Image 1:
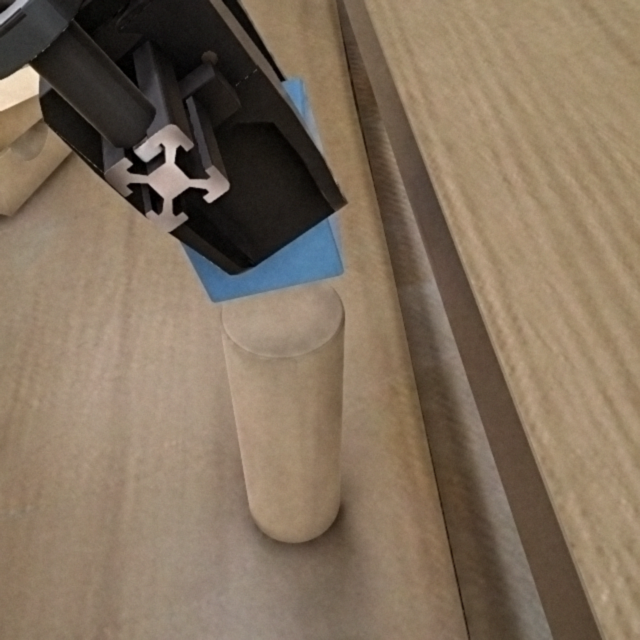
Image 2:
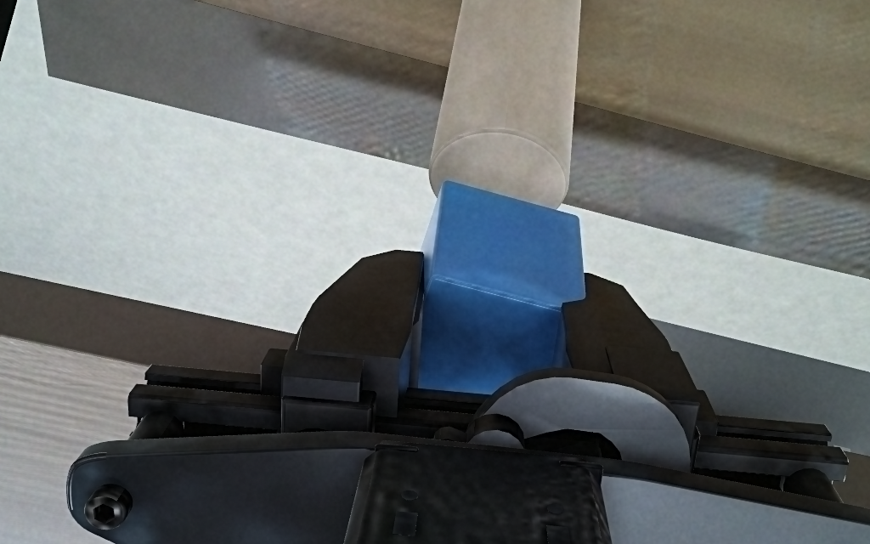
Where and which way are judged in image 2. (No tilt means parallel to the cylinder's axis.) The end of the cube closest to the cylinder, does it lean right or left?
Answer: It leans left.
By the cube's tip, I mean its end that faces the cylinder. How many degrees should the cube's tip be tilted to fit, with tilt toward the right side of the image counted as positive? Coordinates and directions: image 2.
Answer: 3°
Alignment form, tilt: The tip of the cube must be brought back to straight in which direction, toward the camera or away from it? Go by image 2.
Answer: The tip must be brought back 14° toward the camera.
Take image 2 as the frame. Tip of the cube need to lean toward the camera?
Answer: Yes
